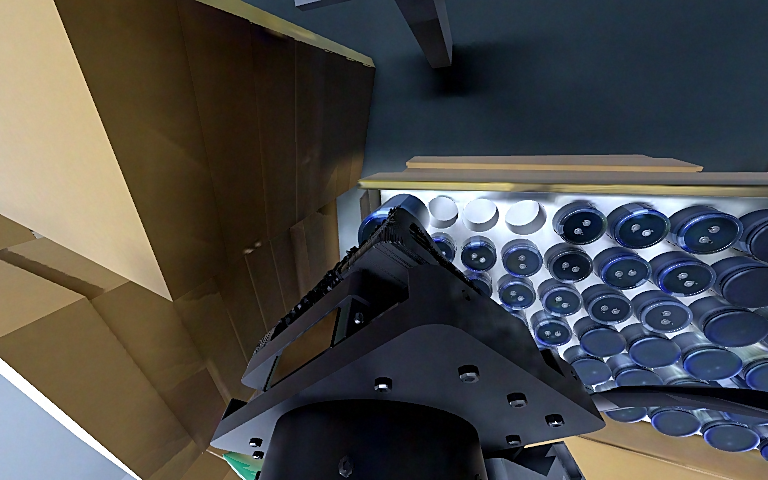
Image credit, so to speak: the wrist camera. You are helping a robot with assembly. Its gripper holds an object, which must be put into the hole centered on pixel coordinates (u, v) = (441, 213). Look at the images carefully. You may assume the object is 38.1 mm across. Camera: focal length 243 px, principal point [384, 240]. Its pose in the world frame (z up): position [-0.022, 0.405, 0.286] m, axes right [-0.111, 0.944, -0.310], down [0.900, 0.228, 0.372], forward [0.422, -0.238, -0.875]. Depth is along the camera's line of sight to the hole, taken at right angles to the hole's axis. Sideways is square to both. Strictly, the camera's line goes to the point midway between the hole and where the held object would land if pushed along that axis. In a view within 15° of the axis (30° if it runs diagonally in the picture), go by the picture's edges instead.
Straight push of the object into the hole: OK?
No. Shift the object 27.4 mm to the right and 16.3 mm further from the camera. Then push it straight in.
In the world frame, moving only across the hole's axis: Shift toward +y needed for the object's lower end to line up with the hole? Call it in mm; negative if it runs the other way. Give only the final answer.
21.5
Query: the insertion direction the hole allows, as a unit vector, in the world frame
[0.00, 0.00, -1.00]
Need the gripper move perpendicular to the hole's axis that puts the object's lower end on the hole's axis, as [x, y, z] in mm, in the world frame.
[23.6, 21.5, 0.0]
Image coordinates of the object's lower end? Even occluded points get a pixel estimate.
[405, 217]
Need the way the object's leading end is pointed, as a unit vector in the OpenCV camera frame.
[0.30, -0.37, 0.88]
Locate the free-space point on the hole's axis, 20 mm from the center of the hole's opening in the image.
[439, 218]
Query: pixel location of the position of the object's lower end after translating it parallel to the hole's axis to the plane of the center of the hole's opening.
[427, 190]
